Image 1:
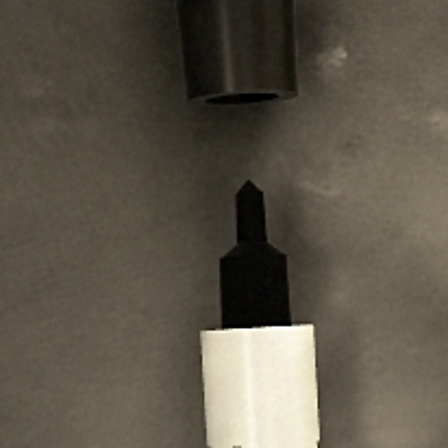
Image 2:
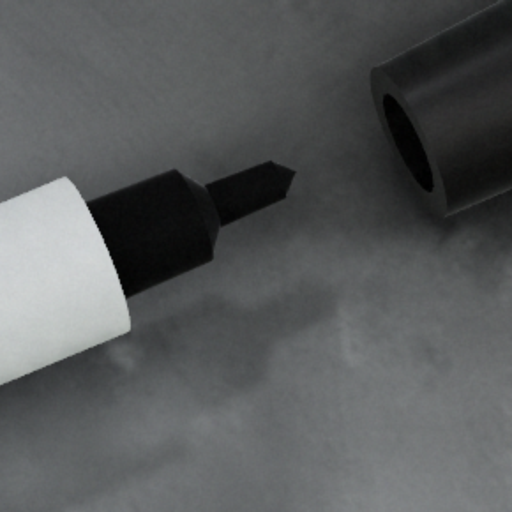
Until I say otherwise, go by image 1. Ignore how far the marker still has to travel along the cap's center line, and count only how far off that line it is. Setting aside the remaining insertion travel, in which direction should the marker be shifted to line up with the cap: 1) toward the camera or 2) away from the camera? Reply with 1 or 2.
2
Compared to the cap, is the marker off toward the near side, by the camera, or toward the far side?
Toward the near side, 4 mm.
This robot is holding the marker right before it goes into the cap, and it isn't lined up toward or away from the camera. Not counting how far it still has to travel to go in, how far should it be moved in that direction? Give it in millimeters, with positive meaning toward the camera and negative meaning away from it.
-4 mm
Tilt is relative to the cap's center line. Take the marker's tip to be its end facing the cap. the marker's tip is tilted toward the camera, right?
no
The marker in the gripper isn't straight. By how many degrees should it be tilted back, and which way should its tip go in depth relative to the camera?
3.4°, tip toward the camera
